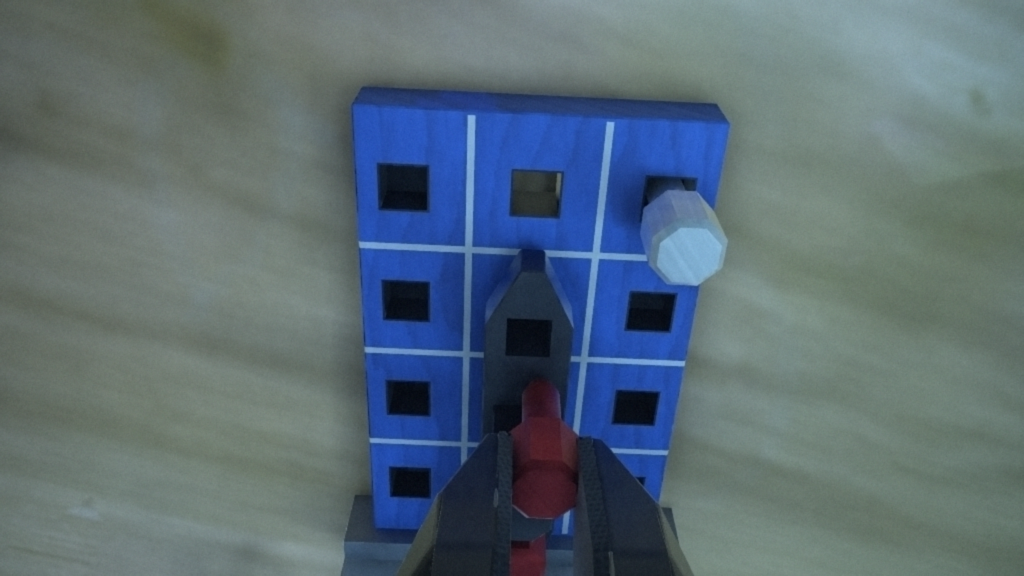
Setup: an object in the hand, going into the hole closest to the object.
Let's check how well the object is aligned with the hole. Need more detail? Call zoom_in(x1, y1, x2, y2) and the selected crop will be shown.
zoom_in(410, 290, 660, 540)
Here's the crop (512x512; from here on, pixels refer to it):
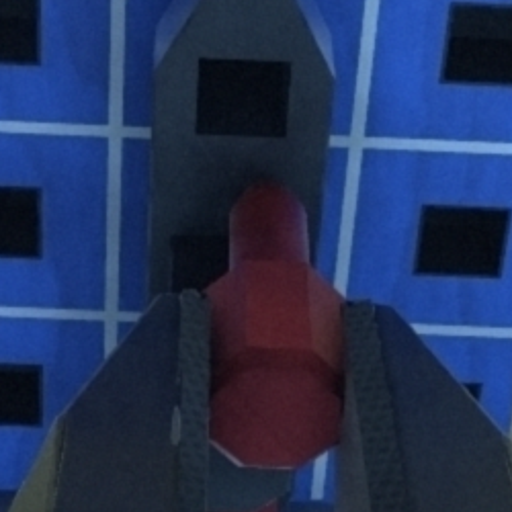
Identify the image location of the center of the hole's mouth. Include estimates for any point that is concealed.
(242, 98)
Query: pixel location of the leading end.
(267, 199)
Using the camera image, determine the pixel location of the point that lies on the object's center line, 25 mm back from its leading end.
(274, 399)
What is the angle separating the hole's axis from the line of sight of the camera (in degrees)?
34 degrees
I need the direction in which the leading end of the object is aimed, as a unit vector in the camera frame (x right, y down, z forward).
[0.01, -0.46, 0.89]
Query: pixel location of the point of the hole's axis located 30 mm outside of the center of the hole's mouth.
(246, 349)
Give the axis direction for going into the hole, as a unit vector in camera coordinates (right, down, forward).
[0.01, -0.51, 0.86]
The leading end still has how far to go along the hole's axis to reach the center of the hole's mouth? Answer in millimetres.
1.5 mm
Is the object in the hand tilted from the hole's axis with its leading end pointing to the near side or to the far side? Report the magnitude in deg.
Far side, 3 degrees
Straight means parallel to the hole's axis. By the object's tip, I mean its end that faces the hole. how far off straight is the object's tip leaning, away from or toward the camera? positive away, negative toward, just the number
+3°
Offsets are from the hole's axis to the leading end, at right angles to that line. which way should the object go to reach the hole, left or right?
left
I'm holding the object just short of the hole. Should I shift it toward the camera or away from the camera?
I should shift it toward the camera.
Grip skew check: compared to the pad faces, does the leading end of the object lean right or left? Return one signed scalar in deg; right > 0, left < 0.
-1
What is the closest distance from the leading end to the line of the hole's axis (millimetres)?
9.5 mm
